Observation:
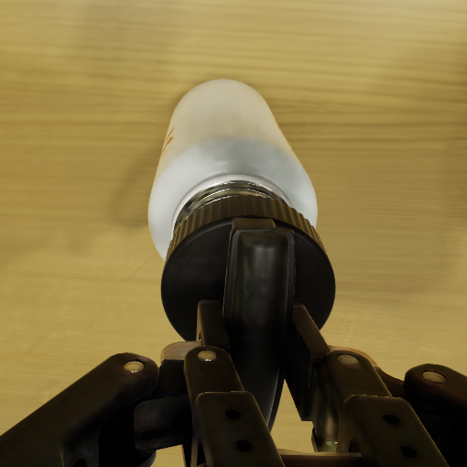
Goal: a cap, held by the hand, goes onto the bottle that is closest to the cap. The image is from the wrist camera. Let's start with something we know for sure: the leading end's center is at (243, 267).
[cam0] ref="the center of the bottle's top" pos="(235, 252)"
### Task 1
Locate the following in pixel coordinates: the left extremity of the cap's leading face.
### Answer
(166, 275)

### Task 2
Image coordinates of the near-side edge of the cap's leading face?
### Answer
(234, 194)

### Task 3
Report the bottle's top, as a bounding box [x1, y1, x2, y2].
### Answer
[174, 194, 298, 304]

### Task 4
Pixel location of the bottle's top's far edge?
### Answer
(242, 304)

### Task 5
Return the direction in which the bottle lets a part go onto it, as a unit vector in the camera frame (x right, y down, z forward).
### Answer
[0.09, -0.45, 0.89]

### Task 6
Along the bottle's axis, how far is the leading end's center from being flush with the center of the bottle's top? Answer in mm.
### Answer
20.5 mm

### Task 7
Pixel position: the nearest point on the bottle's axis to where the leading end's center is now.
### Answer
(238, 274)

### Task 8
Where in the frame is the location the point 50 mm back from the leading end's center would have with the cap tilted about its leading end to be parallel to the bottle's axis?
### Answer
(253, 339)

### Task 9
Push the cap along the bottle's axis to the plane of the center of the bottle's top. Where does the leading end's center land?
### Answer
(240, 246)

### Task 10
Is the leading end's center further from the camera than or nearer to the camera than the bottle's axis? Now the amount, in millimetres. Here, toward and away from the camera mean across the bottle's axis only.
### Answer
nearer, 2.9 mm

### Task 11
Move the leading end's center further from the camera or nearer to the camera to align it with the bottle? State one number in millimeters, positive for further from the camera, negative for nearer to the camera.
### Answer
+2.9
